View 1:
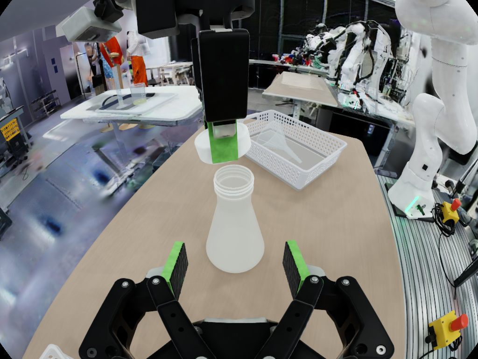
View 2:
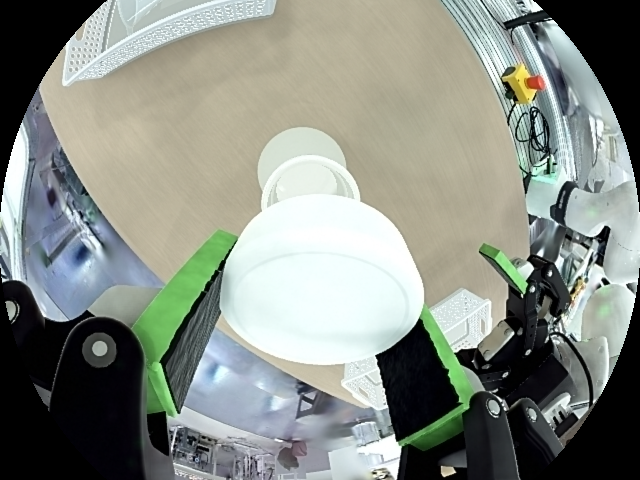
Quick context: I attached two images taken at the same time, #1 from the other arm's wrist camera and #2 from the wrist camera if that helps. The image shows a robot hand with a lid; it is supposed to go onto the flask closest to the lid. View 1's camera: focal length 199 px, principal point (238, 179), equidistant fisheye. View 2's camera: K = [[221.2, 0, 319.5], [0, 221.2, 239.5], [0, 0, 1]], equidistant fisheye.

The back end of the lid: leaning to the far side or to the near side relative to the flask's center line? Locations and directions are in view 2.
far side
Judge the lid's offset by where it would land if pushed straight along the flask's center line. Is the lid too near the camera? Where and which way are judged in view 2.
No
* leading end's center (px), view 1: (225, 149)
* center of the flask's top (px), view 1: (233, 175)
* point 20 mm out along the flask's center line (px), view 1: (233, 161)
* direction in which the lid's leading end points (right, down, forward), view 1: [0.22, 0.76, 0.61]
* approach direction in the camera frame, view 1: [0.00, 0.77, 0.64]
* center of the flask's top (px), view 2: (311, 207)
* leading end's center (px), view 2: (321, 275)
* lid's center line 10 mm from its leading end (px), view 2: (320, 299)
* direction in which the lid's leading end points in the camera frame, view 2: [0.04, -0.55, 0.83]
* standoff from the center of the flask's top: 40 mm
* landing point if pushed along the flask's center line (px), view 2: (312, 229)
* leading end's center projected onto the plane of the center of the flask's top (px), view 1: (226, 179)
